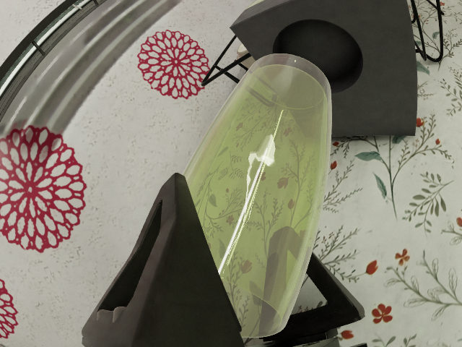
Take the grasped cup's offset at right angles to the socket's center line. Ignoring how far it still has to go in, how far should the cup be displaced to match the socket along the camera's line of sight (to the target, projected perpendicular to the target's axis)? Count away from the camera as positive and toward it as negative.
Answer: -10.0 mm
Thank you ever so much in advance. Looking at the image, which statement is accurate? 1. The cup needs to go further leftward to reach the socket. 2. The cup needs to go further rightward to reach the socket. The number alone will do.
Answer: 2
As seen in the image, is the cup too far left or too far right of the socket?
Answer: Too far left
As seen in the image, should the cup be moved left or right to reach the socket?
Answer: Right
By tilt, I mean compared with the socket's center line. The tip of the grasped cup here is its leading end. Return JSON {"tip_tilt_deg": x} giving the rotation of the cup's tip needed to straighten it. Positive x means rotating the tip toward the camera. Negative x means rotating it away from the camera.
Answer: {"tip_tilt_deg": -4.3}
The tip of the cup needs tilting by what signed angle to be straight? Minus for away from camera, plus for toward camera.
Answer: -4.3°
